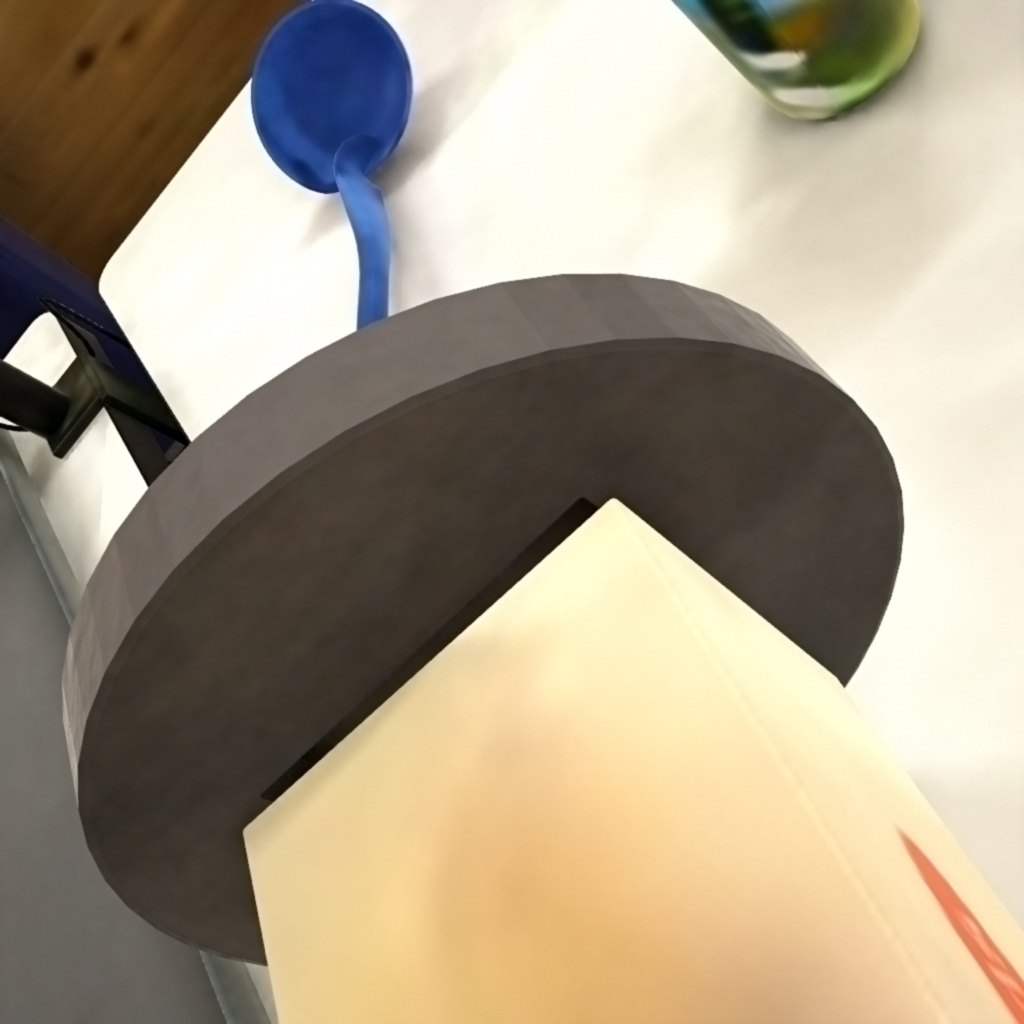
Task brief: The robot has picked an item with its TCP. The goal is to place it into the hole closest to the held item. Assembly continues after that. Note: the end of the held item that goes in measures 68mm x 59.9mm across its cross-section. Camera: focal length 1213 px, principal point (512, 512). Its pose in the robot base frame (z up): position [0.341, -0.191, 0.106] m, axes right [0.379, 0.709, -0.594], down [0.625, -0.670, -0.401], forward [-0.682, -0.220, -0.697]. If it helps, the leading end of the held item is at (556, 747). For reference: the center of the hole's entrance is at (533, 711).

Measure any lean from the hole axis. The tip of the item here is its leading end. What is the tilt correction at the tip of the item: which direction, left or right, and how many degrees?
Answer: Left, 3°

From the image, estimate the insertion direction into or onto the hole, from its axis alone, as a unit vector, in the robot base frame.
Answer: [-1.00, 0.00, 0.00]

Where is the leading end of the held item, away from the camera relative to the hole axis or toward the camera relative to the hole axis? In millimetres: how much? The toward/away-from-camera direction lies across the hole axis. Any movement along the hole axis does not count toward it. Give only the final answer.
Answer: Toward, 18 mm

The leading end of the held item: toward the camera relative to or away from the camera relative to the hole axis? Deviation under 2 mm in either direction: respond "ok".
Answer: Toward

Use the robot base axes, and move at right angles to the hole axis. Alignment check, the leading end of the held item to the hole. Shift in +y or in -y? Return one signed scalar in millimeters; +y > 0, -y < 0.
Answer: -7

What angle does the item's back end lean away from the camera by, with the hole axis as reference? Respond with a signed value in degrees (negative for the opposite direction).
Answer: -4

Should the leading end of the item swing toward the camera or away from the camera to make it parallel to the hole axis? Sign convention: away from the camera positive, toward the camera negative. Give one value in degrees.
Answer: -4

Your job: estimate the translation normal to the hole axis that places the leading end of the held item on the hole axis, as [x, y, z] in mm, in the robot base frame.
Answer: [0.0, -7.4, -16.4]

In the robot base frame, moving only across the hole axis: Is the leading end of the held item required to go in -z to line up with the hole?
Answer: Yes

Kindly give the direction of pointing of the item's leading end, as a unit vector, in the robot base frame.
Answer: [-1.00, 0.02, -0.09]
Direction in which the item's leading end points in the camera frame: [-0.32, -0.60, 0.74]
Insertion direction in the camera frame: [-0.38, -0.63, 0.68]
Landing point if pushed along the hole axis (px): (505, 651)
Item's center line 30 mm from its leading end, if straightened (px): (652, 927)
